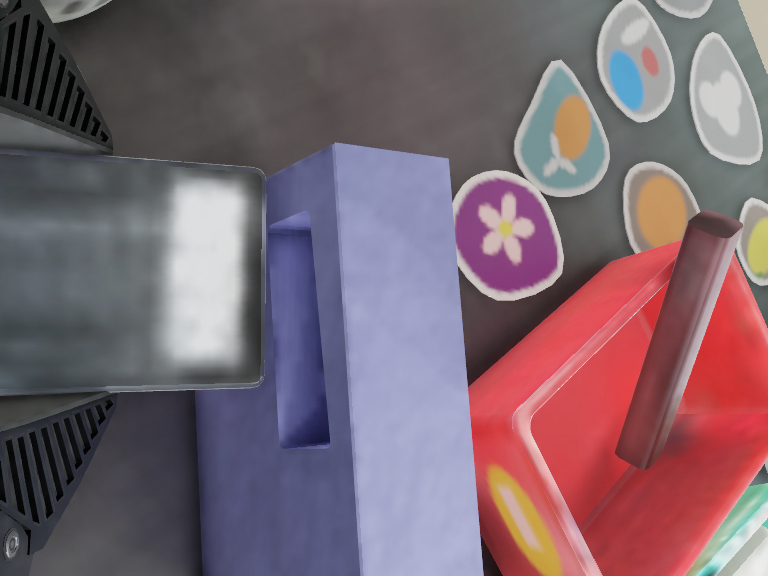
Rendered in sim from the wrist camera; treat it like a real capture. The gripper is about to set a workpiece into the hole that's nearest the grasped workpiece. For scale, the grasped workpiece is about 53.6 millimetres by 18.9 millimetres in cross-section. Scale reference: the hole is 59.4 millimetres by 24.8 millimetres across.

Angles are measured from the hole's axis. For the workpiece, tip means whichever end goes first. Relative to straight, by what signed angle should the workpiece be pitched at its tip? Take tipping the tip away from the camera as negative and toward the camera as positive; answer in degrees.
-12°

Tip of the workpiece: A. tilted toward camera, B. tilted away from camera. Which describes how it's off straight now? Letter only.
A

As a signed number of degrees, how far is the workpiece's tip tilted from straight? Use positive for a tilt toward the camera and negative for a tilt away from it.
+12°

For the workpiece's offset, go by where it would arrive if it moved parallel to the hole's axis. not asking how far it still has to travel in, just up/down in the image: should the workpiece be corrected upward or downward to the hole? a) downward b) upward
a

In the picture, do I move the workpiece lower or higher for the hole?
Move it lower in the picture.

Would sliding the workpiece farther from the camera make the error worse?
Yes
